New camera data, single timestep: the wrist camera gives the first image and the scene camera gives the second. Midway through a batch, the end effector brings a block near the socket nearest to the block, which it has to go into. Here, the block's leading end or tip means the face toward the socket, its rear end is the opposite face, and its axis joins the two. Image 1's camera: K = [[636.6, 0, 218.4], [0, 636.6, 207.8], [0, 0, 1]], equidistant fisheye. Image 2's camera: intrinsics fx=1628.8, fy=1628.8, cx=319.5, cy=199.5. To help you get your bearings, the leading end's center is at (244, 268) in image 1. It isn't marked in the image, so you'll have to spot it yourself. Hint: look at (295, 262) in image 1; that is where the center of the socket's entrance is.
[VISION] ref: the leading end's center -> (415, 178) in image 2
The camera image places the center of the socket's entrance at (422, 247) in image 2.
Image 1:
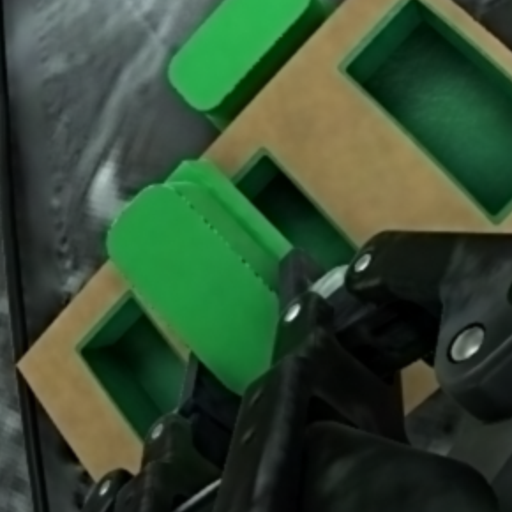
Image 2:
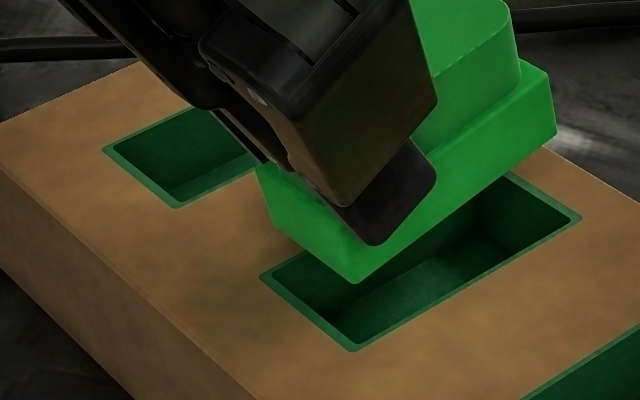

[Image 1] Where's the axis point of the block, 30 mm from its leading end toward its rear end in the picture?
(210, 287)
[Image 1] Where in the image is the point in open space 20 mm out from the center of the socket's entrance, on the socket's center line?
(272, 263)
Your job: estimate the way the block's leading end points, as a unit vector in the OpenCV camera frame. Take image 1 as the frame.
[0.33, -0.08, 0.94]
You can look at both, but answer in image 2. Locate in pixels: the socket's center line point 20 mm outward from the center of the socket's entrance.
(419, 176)
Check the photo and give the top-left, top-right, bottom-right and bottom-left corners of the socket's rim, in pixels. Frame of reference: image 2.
(268, 274), (479, 160), (573, 220), (357, 345)
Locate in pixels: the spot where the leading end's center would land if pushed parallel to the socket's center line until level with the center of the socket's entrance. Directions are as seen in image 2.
(417, 213)
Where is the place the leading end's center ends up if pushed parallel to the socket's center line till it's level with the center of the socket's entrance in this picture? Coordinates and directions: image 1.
(257, 267)
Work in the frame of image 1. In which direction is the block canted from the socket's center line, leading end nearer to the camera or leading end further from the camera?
further
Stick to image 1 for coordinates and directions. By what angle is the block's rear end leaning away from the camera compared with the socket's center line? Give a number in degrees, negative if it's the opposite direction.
-6
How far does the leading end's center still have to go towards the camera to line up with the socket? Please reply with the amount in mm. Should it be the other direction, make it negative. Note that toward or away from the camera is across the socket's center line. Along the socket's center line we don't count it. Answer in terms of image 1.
12.8
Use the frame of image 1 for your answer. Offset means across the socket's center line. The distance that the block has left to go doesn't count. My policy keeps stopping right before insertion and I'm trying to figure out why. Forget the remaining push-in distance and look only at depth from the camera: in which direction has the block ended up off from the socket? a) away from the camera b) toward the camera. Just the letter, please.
a
